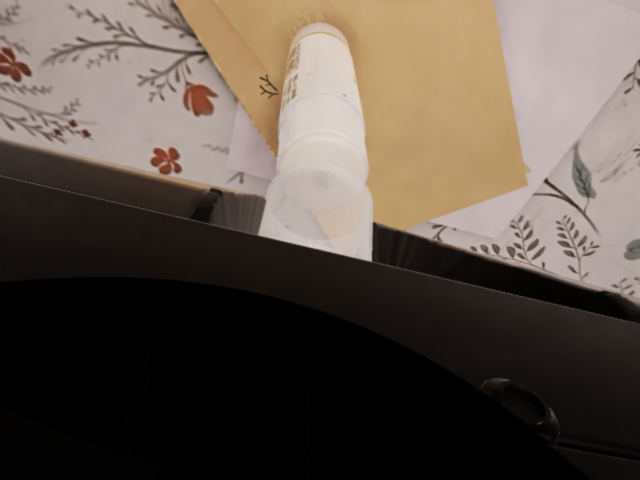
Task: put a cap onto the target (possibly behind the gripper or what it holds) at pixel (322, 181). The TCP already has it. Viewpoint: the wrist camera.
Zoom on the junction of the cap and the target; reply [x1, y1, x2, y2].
[230, 110, 400, 280]
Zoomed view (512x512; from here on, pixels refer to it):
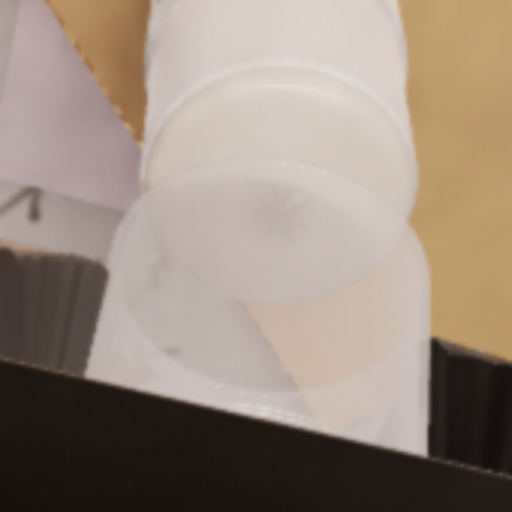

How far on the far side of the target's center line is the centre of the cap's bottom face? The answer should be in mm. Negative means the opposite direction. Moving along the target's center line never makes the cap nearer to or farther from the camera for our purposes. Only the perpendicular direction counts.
+3.7

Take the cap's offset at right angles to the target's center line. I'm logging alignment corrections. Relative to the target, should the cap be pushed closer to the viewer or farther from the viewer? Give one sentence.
It should be pushed closer to the viewer.

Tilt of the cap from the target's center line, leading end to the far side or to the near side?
near side
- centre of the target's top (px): (279, 214)
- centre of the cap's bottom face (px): (268, 286)
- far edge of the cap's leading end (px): (272, 396)
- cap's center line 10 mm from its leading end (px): (257, 374)
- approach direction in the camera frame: [-0.01, -0.67, 0.74]
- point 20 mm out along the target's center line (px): (283, 376)
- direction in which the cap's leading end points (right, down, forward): [0.08, -0.73, 0.68]
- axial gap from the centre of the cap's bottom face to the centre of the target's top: 4.7 mm
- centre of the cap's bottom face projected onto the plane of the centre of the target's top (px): (268, 252)
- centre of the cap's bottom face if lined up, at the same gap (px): (280, 248)
